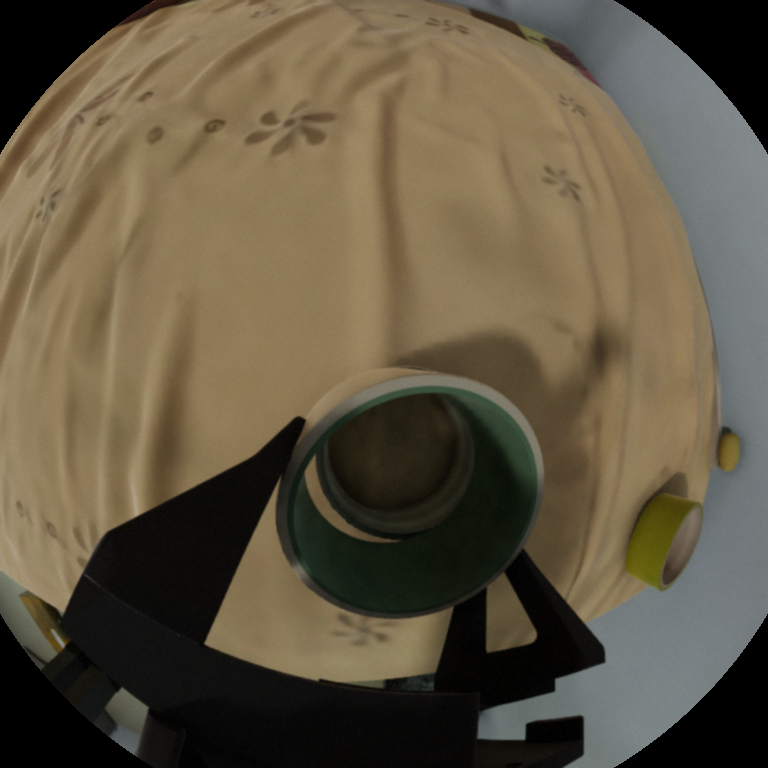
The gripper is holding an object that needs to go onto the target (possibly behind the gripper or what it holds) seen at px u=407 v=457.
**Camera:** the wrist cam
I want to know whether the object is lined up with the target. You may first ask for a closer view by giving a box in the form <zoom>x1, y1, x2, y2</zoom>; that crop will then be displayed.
<zoom>270, 280, 620, 630</zoom>
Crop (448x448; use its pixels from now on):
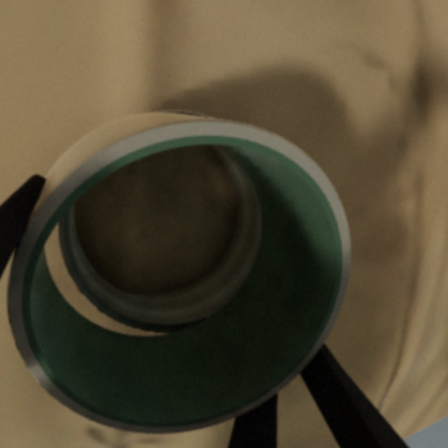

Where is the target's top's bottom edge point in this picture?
[174, 334]

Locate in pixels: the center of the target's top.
[175, 227]

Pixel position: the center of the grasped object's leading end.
[158, 241]

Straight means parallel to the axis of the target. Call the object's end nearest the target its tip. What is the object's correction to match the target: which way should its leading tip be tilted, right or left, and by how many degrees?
Right, 3 degrees

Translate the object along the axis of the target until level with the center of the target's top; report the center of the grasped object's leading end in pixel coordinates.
[155, 236]

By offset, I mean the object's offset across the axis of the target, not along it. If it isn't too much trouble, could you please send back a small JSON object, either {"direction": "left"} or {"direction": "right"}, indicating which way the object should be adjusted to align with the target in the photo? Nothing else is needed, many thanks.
{"direction": "right"}

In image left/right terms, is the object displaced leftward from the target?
Yes

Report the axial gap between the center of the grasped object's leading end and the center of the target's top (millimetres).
8.6 mm

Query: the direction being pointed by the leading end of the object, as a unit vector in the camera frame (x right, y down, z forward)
[-0.17, -0.08, 0.98]

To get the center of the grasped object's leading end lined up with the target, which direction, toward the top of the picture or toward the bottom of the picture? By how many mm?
Up, 3.2 mm

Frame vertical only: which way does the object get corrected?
Toward the top

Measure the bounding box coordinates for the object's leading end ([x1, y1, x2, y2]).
[28, 112, 274, 346]

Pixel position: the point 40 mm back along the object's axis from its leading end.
[192, 296]

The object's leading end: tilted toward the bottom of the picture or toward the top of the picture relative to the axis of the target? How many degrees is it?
Up, 8 deg

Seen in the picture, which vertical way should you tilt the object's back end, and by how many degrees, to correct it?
Up, 8°

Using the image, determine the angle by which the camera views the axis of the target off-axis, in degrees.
15 deg
